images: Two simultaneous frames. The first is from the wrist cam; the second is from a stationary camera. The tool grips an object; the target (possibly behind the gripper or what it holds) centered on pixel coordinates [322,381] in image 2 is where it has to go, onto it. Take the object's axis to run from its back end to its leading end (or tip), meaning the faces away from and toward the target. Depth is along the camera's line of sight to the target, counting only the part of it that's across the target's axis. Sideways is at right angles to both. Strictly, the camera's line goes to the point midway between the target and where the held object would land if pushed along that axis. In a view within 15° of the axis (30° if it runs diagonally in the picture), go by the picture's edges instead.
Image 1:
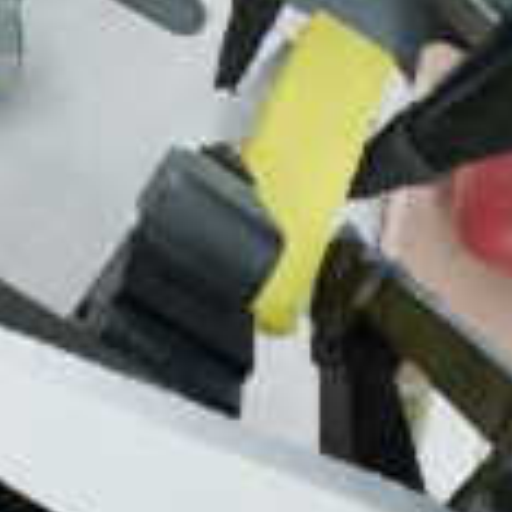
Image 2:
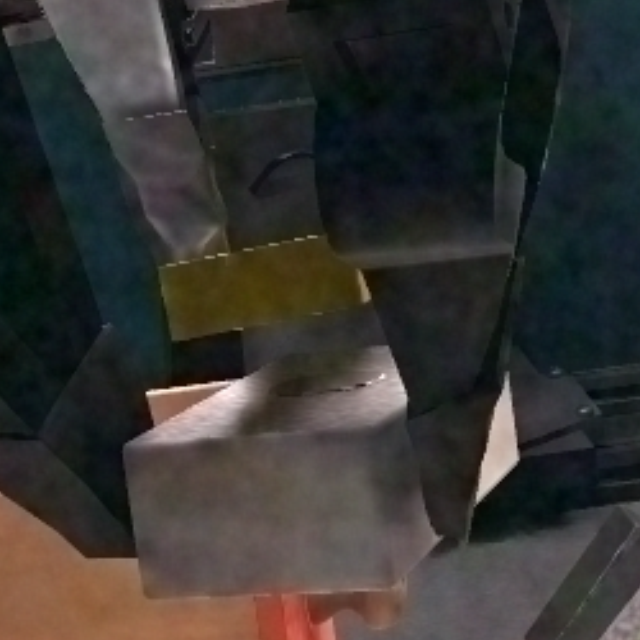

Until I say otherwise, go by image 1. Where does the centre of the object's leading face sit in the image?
(289, 165)

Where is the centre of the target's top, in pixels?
(271, 165)

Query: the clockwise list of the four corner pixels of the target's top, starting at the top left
(288, 33), (387, 123), (249, 332), (129, 216)

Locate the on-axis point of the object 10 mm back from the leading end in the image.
(308, 154)

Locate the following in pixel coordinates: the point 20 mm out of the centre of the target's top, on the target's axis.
(304, 136)

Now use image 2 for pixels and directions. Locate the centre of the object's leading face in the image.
(302, 310)

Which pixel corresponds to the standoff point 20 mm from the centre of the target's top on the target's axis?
(302, 244)

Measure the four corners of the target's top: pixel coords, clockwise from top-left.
(100, 445), (284, 350), (504, 329), (372, 423)

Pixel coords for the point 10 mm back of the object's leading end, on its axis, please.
(289, 242)

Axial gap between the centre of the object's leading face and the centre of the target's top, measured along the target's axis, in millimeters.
10 mm

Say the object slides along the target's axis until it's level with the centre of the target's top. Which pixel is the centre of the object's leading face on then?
(312, 379)

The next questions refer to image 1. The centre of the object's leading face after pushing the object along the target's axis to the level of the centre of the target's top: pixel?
(272, 179)

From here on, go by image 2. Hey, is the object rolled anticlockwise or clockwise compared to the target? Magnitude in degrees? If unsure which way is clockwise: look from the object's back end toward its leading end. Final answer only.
13 deg anticlockwise

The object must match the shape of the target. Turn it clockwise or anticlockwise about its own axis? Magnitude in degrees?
13 deg clockwise

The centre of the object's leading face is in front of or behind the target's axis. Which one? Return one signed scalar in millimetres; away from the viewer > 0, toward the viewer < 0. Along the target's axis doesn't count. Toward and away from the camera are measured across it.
3

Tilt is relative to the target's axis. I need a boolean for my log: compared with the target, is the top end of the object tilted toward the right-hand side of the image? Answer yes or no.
no

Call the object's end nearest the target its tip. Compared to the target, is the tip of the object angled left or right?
Right.

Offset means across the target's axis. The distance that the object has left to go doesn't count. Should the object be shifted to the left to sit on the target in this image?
No

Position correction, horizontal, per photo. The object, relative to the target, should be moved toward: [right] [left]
Right

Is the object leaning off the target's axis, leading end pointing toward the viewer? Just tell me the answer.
yes

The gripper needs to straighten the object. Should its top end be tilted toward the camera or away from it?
toward

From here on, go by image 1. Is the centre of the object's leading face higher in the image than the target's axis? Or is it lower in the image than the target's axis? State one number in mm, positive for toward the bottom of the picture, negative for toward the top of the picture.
3

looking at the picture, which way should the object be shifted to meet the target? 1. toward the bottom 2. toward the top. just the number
2
